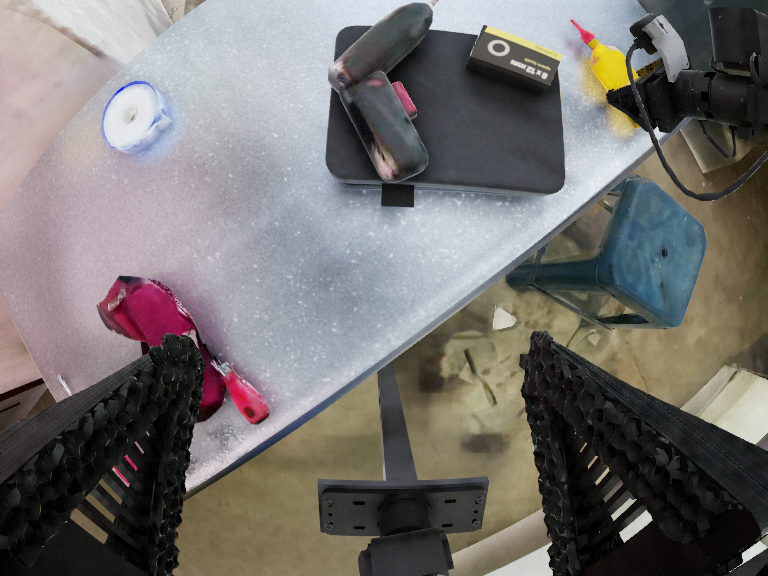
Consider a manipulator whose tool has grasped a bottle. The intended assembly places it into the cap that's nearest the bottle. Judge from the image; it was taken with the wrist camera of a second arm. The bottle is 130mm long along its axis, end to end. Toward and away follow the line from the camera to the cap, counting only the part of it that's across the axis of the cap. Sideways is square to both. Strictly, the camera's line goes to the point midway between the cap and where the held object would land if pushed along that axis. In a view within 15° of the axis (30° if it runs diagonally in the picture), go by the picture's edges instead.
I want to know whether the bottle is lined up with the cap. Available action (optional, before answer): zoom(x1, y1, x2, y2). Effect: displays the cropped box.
zoom(540, 10, 640, 110)
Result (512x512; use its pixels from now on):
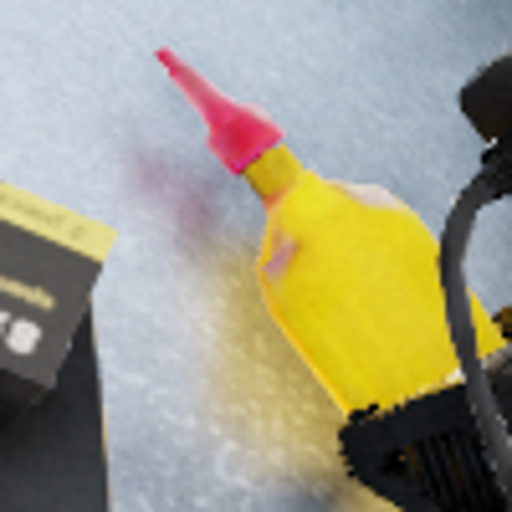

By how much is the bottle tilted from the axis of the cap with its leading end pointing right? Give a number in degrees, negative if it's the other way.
+3

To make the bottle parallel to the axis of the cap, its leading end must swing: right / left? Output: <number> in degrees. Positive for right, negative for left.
-3
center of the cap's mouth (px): (260, 155)
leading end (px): (262, 159)
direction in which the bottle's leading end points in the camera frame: [-0.61, -0.78, -0.11]
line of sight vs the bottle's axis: 86 degrees
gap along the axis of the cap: 1.4 mm
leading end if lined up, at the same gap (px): (263, 159)
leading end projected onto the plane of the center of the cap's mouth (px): (258, 154)
